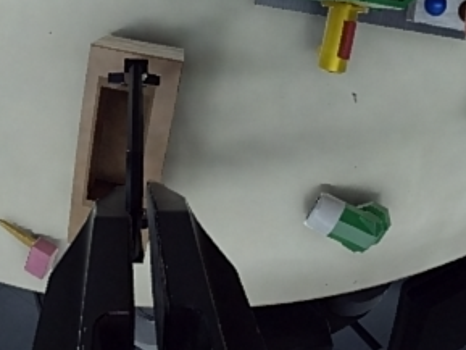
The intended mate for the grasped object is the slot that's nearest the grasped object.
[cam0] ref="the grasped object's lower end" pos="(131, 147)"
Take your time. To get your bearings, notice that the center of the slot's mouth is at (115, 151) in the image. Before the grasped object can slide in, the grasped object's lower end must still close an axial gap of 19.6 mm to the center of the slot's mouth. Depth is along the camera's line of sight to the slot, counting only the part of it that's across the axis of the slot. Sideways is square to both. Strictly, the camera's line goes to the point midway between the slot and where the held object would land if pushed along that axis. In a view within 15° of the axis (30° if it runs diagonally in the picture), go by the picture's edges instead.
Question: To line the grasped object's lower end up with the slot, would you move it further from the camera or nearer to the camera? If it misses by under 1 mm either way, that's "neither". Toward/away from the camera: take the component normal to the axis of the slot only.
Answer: Further
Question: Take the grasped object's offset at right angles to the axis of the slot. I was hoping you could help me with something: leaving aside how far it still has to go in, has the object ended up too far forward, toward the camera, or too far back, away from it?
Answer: forward
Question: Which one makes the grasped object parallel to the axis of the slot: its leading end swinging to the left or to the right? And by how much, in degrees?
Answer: 1° right
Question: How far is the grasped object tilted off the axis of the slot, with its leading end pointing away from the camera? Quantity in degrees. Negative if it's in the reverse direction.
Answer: 21
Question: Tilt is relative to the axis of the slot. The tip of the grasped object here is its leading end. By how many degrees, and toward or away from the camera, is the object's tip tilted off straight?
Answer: 21 degrees, away from the camera.
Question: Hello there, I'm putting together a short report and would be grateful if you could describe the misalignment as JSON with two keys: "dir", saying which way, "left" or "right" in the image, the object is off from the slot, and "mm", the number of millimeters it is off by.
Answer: {"dir": "right", "mm": 6.0}
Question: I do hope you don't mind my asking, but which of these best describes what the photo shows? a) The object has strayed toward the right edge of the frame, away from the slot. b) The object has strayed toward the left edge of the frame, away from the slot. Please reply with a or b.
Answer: a
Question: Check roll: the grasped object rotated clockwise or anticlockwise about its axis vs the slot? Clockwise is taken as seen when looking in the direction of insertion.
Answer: Anticlockwise
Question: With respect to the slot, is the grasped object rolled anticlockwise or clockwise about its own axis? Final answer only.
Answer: Anticlockwise
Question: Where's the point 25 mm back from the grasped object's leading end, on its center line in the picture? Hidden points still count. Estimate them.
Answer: (132, 153)
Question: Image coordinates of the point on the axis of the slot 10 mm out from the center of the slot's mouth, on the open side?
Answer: (112, 160)
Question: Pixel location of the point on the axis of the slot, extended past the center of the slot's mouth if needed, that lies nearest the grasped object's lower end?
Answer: (108, 169)
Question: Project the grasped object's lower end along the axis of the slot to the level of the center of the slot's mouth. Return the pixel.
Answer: (137, 131)
